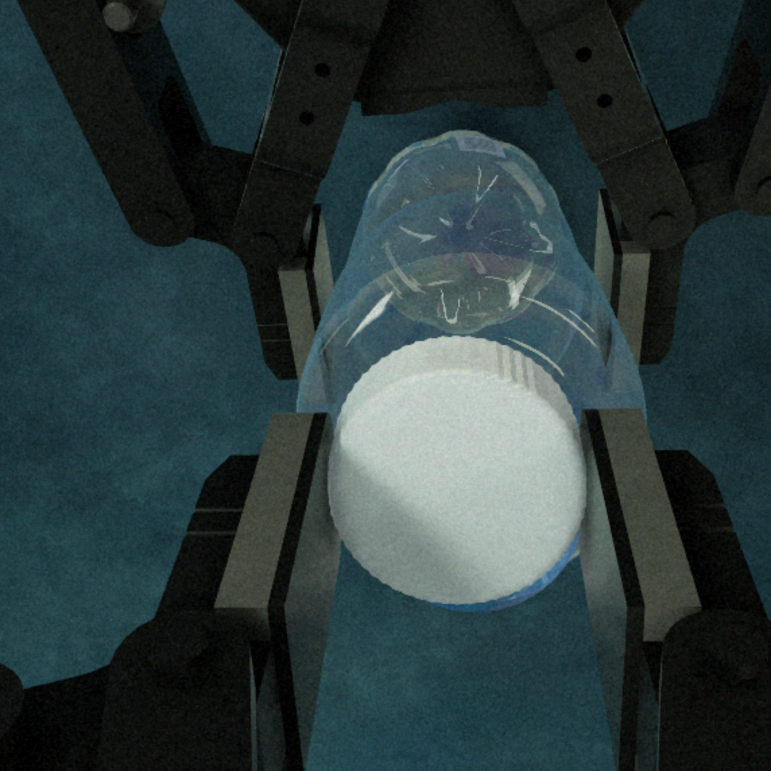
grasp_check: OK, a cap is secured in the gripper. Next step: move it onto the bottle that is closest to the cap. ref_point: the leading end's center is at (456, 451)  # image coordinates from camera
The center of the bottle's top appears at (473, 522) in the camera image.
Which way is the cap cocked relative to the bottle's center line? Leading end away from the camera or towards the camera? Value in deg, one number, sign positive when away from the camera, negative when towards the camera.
-1
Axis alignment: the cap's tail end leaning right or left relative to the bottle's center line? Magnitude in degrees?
0 degrees
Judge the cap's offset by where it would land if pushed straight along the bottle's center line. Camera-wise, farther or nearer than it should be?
Nearer
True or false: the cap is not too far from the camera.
True
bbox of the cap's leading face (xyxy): [333, 334, 580, 560]
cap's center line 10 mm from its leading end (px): (456, 487)
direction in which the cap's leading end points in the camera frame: [0.05, -0.30, 0.95]
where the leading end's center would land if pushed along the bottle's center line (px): (456, 443)
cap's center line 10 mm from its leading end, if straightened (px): (456, 485)
